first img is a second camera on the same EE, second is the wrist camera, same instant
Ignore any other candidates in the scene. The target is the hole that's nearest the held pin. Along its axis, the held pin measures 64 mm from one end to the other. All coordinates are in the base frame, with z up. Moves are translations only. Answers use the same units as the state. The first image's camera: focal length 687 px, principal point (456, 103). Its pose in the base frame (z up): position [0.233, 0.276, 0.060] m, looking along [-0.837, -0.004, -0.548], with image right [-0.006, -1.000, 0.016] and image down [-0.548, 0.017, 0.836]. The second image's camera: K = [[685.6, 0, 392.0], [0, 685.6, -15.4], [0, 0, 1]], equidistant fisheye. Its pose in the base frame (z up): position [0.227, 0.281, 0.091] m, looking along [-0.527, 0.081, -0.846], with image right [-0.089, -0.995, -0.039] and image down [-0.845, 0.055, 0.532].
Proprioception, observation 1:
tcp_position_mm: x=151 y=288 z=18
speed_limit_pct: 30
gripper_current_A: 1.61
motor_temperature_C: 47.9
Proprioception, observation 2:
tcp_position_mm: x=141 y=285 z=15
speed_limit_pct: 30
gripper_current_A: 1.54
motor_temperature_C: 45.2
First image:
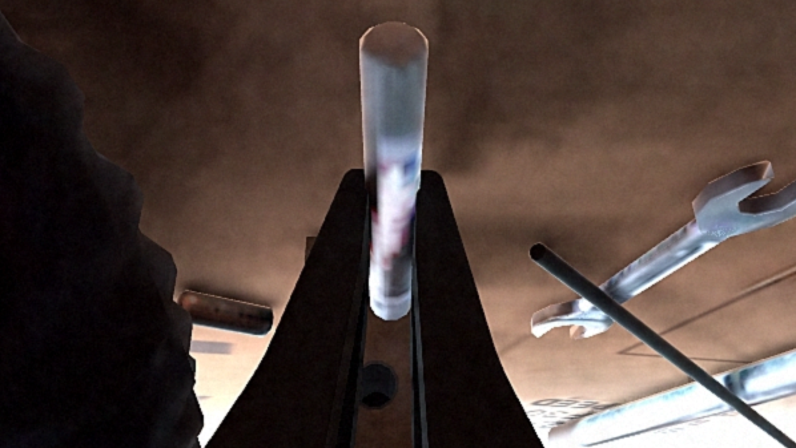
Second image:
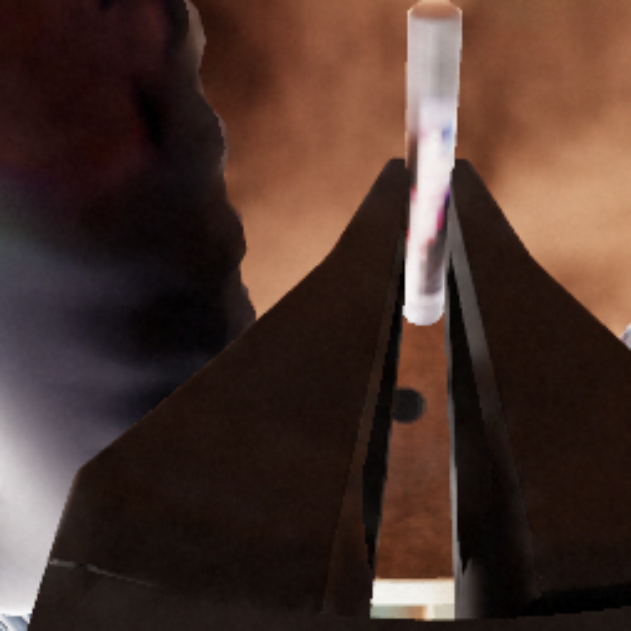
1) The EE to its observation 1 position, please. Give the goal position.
x=151 y=288 z=18
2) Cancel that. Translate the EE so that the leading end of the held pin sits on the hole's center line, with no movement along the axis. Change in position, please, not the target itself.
x=0 y=2 z=9
